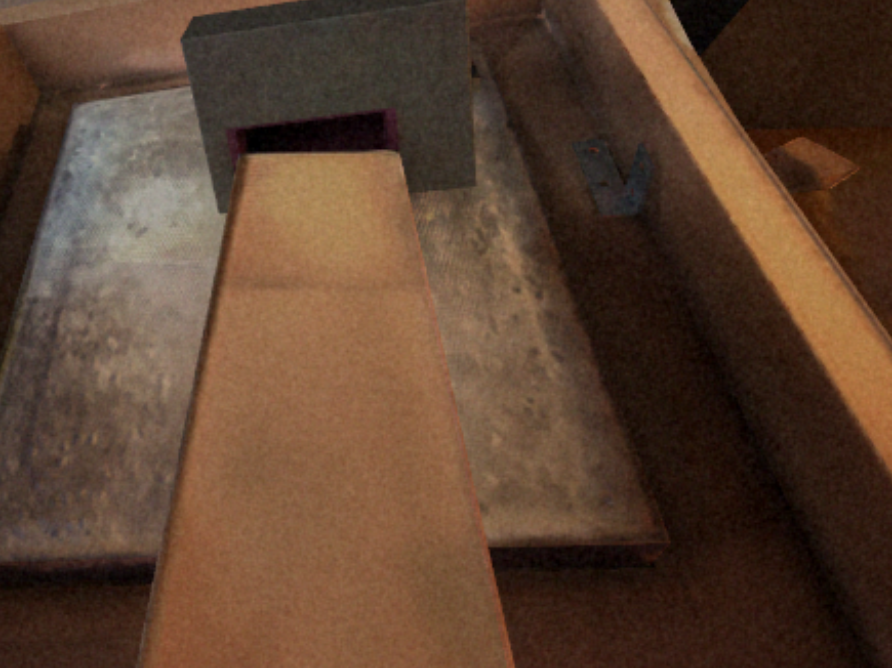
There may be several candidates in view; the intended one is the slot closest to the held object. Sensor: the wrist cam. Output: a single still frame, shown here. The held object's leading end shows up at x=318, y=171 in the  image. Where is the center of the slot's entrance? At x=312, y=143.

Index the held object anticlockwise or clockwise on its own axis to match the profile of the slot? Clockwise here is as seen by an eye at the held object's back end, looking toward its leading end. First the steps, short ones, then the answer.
Across its leading end, its midline runs from x=240, y=172 to x=397, y=170
Matched to the slot, that would run from x=241, y=180 to x=397, y=162
So it's rolled about 6° clockwise
Answer: anticlockwise

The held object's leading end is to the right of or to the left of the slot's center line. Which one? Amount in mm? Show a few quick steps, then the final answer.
Leading end at x=318, y=171, slot at x=312, y=143
Gap along the axis ≈ 15.4 mm
Pushed straight in, it lands at x=317, y=148
Its miss has a component of 4.6 px to the right
Scale that way ≈ 3.14 px/mm
Offset = 4.6 / 3.14 = 1.5 mm
Answer: 1.5 mm right

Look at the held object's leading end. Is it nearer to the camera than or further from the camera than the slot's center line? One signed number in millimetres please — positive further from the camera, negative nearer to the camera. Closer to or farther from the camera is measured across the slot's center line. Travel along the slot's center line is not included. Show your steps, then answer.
Leading end at x=318, y=171, slot at x=312, y=143
Gap along the axis ≈ 15.4 mm
Pushed straight in, it lands at x=317, y=148
Its miss has a component of 5.9 px further from the camera
Scale that way ≈ 2.8 px/mm
Offset = 5.9 / 2.8 = 2.1 mm
Answer: +2.1
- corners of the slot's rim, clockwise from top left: x=235, y=130, x=385, y=111, x=390, y=155, x=243, y=172
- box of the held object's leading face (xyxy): [238, 148, 398, 193]
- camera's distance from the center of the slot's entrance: 21.4 cm
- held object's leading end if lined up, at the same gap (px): x=313, y=165
